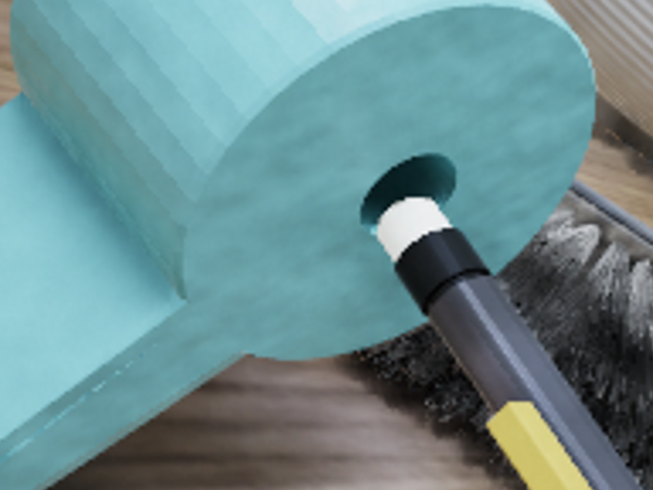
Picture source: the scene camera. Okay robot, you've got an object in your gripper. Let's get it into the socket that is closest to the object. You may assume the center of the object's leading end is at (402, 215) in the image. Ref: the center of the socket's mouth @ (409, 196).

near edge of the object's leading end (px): (391, 201)
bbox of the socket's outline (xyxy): [360, 153, 456, 237]
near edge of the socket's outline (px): (388, 170)
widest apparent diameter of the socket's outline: 110 px
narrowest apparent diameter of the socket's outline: 64 px
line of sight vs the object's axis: 59 degrees
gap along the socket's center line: 3.0 mm
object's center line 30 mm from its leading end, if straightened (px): (592, 438)
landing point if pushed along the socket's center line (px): (385, 194)

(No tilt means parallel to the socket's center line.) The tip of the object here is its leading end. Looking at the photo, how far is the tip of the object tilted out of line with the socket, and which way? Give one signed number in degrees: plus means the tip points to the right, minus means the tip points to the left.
5°

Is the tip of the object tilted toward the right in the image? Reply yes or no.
yes

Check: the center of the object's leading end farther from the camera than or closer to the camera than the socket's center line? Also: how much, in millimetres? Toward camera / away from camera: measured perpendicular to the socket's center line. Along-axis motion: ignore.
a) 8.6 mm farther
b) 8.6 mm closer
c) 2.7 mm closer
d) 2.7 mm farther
c

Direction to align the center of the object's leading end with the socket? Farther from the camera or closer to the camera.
farther

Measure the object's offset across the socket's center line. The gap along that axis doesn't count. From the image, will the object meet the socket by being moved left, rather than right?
No

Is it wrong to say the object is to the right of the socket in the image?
Yes
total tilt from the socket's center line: 6 degrees
